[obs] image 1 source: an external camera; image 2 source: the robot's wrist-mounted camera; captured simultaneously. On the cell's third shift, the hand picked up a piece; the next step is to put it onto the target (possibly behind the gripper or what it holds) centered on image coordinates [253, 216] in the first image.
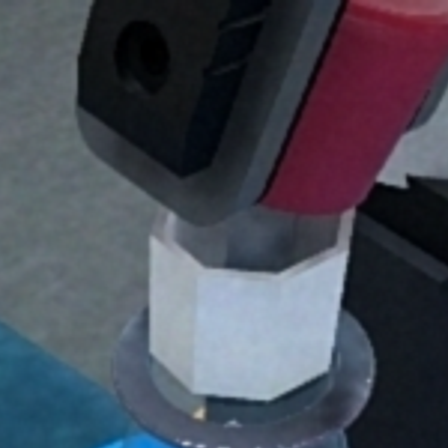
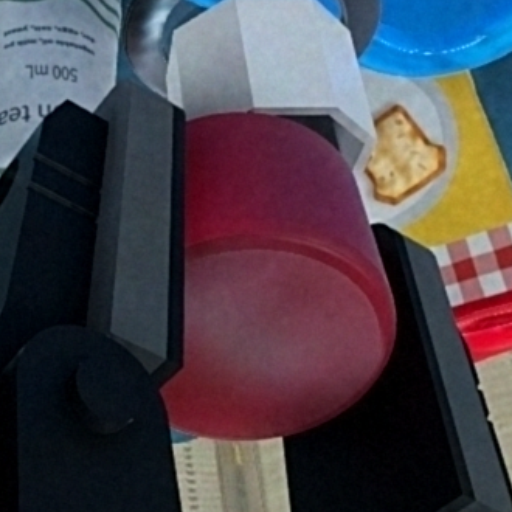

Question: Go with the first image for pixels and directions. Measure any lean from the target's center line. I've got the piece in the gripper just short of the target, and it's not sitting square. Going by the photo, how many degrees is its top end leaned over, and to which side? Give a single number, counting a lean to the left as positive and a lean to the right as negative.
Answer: -21°
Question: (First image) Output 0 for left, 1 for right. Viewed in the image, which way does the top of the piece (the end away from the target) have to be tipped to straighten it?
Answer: 0
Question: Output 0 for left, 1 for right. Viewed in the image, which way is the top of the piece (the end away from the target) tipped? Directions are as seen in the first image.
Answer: 1
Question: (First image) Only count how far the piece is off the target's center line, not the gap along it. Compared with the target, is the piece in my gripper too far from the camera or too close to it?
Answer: It's too far from the camera.
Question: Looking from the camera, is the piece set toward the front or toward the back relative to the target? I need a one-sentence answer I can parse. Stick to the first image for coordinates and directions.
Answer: It is set toward the back.
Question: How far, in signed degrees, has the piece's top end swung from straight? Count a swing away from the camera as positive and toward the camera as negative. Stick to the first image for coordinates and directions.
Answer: +4°
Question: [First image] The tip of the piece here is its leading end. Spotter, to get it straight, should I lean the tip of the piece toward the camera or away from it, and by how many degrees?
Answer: Away from the camera, 4°
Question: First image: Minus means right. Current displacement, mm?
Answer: 0.6 mm
